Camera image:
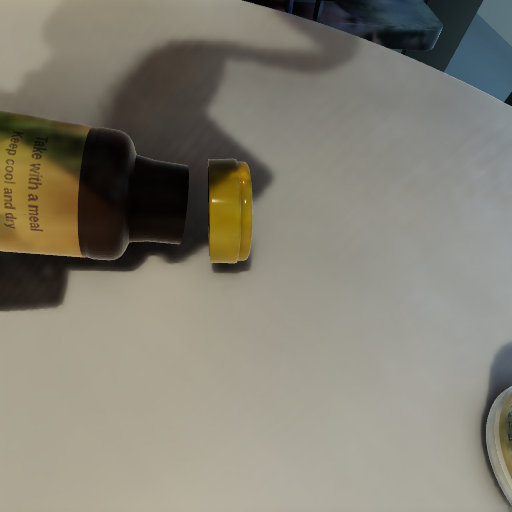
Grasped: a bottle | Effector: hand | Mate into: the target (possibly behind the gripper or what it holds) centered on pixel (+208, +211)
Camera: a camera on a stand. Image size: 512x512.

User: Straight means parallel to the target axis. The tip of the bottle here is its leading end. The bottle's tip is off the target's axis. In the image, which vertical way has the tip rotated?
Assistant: Down
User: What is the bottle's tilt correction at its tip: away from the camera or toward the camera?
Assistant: The tip needs 8.7° toward the camera.
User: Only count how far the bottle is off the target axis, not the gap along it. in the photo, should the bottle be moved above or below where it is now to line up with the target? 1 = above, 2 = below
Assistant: 2
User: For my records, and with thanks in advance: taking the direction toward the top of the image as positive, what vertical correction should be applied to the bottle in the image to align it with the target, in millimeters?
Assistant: -2.6 mm
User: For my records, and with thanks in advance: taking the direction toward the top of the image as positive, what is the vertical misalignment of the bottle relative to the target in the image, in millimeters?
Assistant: +2.6 mm
